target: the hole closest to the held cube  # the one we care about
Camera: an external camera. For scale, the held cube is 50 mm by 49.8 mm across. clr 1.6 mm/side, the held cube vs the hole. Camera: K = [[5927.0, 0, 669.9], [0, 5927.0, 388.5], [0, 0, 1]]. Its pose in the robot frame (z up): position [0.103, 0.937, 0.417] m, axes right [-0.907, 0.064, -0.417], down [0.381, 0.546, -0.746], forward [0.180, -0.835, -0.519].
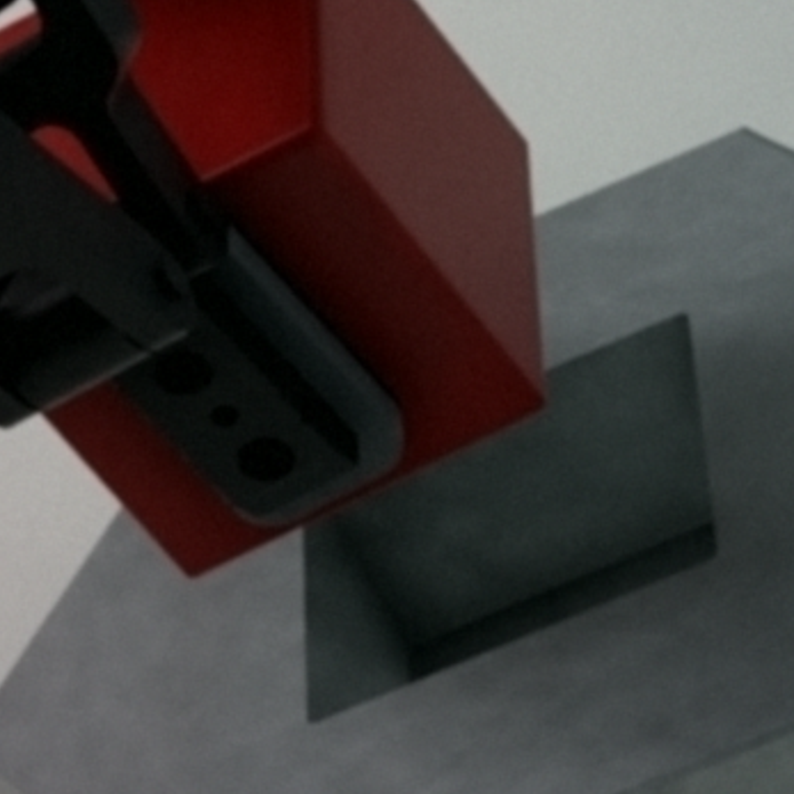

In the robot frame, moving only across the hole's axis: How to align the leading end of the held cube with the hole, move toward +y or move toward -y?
+y
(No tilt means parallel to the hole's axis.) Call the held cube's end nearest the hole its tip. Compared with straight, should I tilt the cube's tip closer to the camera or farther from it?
Closer to the camera.
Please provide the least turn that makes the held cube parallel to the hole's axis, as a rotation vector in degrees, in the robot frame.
[7, -6, 0]
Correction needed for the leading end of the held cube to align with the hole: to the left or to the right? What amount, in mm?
Right, 5.0 mm
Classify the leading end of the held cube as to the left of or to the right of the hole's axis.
Left
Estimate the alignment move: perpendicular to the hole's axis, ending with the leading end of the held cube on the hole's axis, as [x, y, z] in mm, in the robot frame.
[-8.2, 11.6, 0.0]
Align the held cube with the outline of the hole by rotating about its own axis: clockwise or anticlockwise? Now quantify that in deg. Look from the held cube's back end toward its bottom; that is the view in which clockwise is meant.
Anticlockwise, 3.7°
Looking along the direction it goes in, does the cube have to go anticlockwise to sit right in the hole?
Yes
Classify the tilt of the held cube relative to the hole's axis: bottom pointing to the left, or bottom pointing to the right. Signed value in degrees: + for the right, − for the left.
7.7
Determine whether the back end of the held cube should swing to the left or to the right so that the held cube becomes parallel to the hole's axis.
Right
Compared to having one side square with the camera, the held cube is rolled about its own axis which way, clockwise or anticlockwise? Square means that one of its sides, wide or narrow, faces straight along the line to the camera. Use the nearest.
Clockwise
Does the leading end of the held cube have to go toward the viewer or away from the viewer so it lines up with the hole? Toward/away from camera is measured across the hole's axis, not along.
Toward
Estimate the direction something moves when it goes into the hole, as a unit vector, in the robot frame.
[0.00, 0.00, -1.00]
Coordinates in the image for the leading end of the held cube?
(363, 361)
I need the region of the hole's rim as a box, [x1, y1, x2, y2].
[301, 309, 718, 726]
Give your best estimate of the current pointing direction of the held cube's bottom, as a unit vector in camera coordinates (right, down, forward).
[0.50, 0.63, 0.59]
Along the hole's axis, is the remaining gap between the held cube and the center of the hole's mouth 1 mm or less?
No
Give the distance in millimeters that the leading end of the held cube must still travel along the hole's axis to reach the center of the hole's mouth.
20.1 mm
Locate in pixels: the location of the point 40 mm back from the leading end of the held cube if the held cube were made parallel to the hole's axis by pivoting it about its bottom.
(211, 103)
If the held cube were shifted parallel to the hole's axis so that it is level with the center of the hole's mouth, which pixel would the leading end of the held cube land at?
(437, 485)
